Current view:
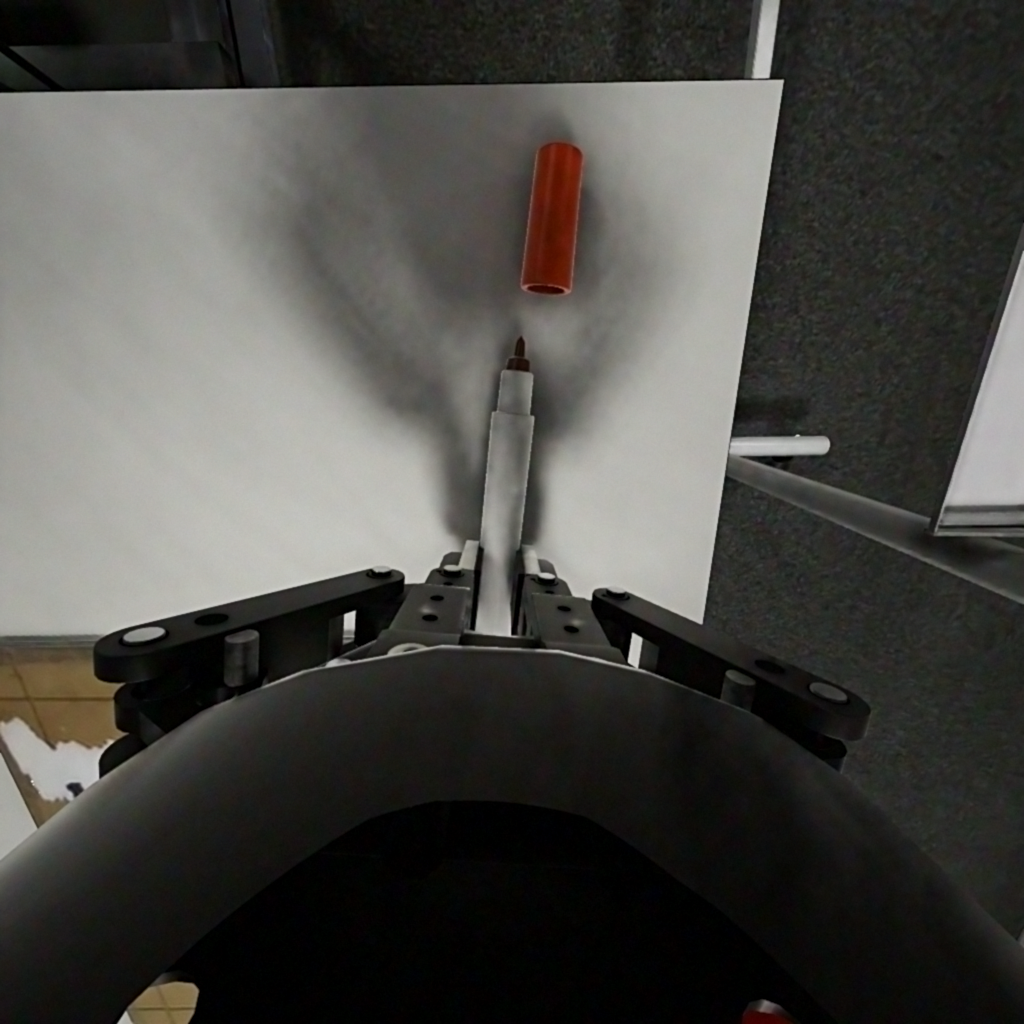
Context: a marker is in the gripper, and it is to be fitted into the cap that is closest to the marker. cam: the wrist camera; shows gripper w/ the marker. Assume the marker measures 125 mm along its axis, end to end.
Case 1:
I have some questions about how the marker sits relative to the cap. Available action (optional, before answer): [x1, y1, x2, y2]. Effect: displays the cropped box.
[440, 260, 640, 460]
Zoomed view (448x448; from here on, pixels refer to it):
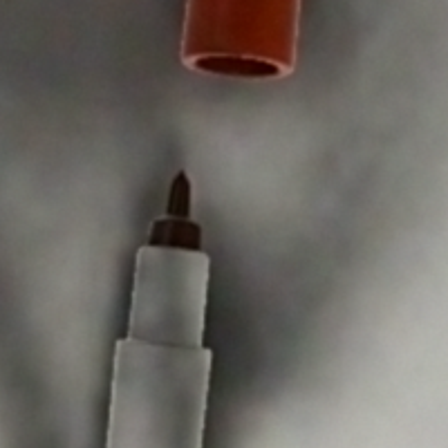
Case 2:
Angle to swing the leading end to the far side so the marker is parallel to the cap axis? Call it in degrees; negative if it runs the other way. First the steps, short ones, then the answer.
If it were straight, the marker would be seen about 84° from end-on
It's seen about 79° from end-on
Its rear end leans 84 - 79 = 5° to the near side, so its leading end points to the far side
Answer: -5
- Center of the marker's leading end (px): (182, 168)
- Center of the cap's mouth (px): (236, 66)
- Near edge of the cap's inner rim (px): (238, 57)
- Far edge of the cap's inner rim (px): (235, 75)
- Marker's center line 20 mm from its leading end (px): (168, 305)
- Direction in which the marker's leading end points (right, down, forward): [0.10, -0.97, -0.21]
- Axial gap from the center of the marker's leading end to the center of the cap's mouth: 14.1 mm
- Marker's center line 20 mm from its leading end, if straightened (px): (169, 305)
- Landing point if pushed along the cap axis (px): (191, 64)
